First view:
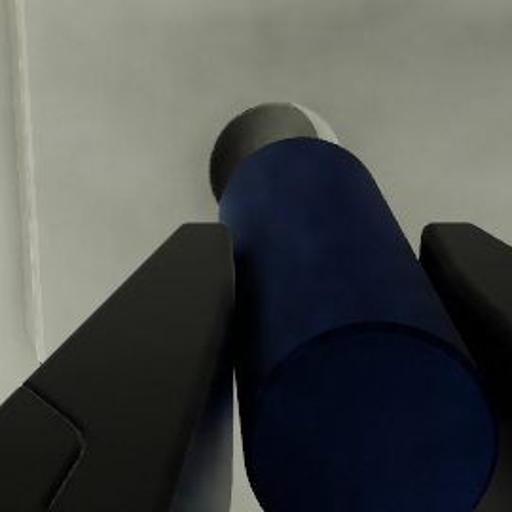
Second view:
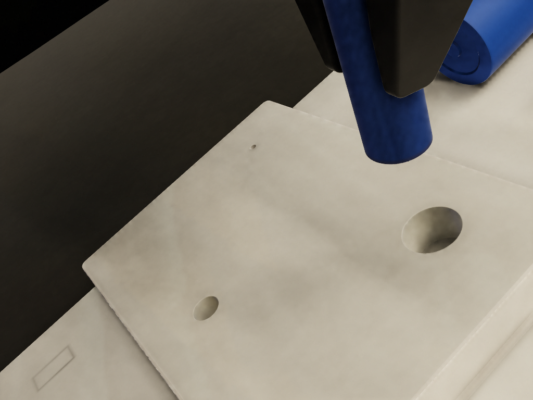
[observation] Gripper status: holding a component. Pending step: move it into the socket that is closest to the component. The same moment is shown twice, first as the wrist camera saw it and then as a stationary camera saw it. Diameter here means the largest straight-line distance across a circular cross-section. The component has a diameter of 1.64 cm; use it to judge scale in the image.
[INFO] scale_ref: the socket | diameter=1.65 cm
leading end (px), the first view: (300, 215)
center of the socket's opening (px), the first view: (276, 169)
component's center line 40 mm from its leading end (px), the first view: (353, 386)
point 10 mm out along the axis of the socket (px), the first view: (290, 180)
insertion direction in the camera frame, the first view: [-0.12, -0.04, 0.99]
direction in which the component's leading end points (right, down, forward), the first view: [-0.04, -0.18, 0.98]
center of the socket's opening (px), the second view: (431, 229)
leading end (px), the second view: (398, 143)
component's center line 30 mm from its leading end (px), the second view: (372, 33)
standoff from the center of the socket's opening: 33.2 mm
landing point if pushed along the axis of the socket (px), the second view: (439, 232)
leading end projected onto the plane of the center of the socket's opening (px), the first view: (252, 172)
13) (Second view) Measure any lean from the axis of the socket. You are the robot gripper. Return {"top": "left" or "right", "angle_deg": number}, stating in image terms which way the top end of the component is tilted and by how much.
{"top": "right", "angle_deg": 9.2}
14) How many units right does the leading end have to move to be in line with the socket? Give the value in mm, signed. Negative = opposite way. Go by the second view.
-1.7
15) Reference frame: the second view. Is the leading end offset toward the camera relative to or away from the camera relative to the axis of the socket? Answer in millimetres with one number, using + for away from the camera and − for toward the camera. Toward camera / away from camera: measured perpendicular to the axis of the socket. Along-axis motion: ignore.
-2.6
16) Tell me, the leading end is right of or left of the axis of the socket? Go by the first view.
left
